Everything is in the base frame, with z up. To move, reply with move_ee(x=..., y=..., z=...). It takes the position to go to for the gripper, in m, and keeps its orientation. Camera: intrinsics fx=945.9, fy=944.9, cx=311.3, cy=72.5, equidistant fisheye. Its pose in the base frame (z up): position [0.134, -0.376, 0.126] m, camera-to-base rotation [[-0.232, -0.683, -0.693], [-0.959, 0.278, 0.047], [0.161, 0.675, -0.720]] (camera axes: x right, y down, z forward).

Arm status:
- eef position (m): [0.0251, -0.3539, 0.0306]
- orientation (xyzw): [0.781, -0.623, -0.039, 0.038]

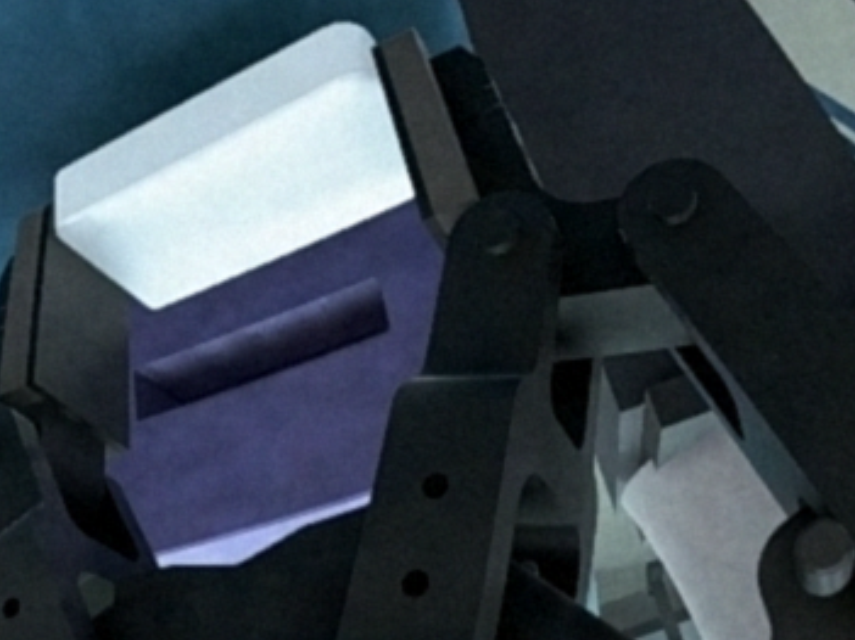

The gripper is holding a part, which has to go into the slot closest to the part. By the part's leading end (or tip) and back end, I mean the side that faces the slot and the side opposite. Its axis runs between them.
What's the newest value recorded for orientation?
[0.781, -0.623, -0.039, 0.038]
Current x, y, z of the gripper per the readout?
[0.0251, -0.3539, 0.0306]
